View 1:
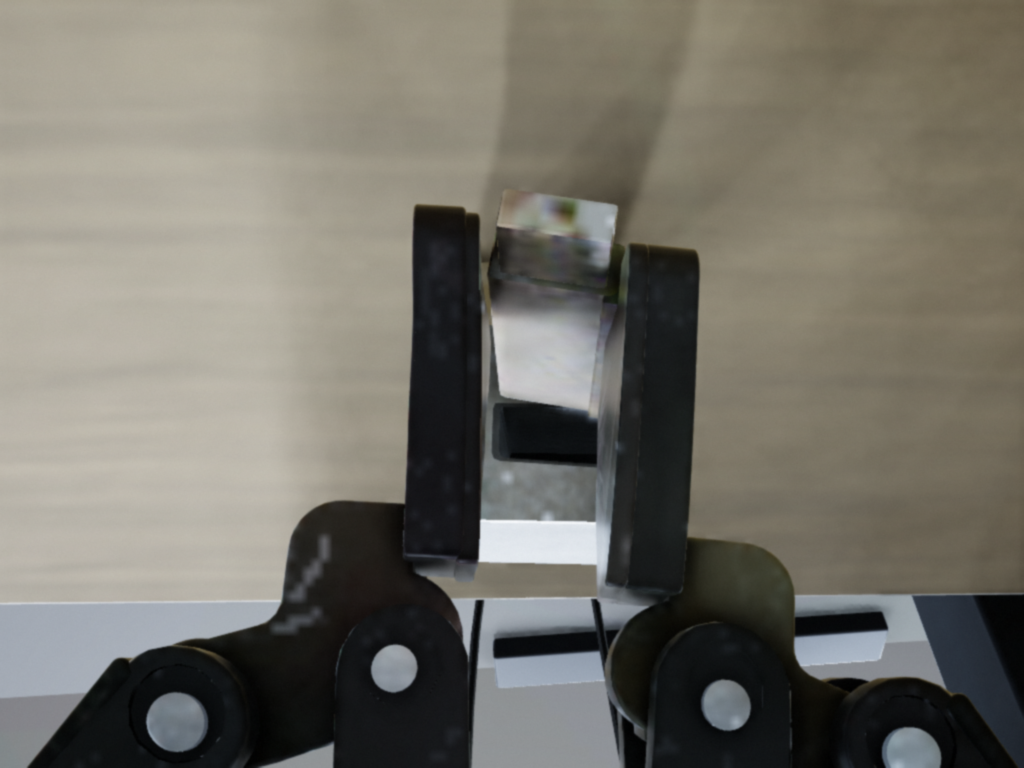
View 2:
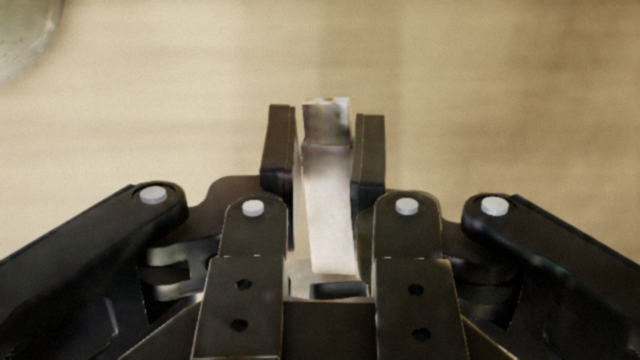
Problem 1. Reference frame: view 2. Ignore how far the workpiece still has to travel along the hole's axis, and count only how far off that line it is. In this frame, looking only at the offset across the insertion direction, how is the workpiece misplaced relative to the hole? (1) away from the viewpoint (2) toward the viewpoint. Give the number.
1
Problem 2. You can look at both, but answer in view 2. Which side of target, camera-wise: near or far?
Far.
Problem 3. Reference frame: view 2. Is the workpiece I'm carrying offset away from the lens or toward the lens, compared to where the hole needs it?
It's offset away from the lens.
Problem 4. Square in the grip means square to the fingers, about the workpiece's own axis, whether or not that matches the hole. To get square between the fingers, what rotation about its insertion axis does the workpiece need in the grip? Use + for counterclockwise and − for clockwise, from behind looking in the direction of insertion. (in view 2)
8°
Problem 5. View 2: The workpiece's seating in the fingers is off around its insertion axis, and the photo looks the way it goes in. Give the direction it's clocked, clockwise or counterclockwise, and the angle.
clockwise, 8°
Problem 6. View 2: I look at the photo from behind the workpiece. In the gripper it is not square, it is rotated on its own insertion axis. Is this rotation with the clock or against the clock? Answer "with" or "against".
with
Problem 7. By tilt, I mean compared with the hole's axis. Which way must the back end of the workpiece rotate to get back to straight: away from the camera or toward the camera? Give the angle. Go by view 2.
Toward the camera, 2°
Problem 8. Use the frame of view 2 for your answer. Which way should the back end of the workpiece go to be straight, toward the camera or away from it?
Toward the camera, by 2°.
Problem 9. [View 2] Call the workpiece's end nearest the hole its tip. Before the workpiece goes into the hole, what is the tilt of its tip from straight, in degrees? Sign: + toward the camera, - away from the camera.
+2°
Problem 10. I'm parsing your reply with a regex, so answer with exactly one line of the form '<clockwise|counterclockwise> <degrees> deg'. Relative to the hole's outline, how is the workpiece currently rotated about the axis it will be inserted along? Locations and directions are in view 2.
clockwise 8 deg
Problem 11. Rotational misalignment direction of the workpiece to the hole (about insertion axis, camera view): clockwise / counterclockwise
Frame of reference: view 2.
clockwise
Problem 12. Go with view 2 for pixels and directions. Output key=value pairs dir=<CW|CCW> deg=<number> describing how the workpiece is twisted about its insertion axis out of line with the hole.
dir=CW deg=8
